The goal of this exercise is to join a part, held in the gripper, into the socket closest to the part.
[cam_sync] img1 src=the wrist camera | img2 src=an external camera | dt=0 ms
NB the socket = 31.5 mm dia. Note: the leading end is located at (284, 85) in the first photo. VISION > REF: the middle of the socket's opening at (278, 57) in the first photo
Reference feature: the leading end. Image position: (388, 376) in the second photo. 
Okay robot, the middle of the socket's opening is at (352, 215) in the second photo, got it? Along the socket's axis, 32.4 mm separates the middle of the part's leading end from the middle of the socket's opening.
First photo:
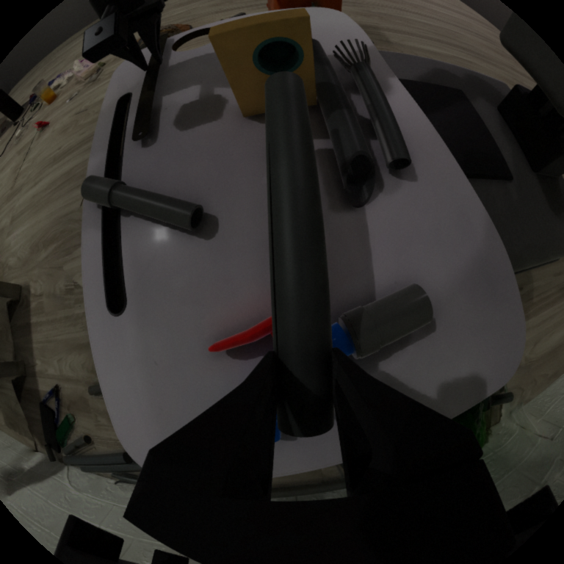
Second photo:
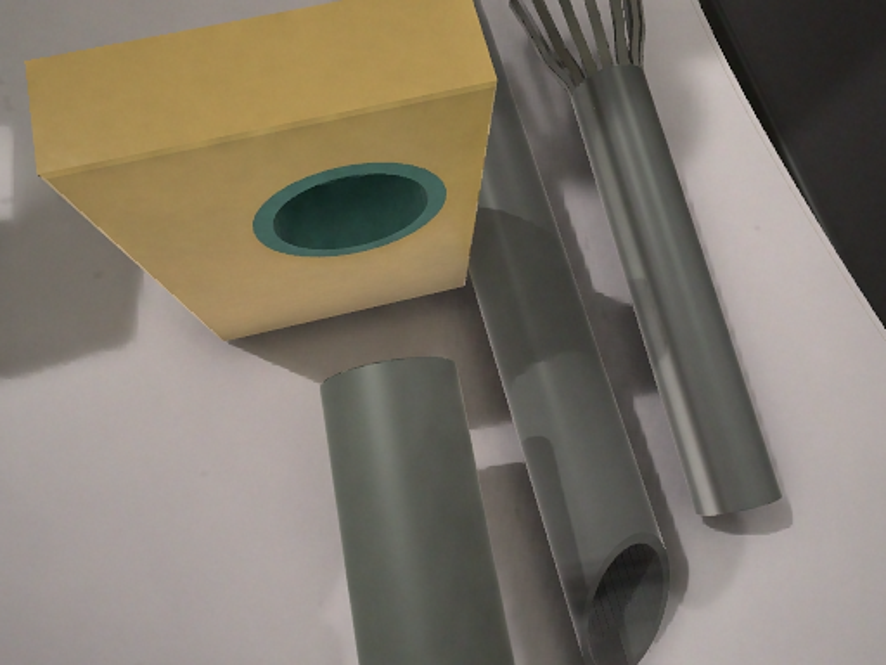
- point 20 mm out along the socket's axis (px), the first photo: (281, 69)
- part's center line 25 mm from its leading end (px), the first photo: (286, 106)
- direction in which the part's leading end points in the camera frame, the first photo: [-0.05, -0.99, 0.13]
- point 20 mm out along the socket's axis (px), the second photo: (373, 307)
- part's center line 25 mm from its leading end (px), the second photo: (409, 502)
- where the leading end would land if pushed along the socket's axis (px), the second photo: (354, 230)
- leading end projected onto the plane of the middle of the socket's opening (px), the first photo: (279, 64)

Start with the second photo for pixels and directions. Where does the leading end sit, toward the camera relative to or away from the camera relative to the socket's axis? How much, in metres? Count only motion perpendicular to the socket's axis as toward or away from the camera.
0.0075 m away

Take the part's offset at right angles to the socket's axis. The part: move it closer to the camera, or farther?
Closer

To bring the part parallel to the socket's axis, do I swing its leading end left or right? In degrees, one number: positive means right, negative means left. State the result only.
-3.5

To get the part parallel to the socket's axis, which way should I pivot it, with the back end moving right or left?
right
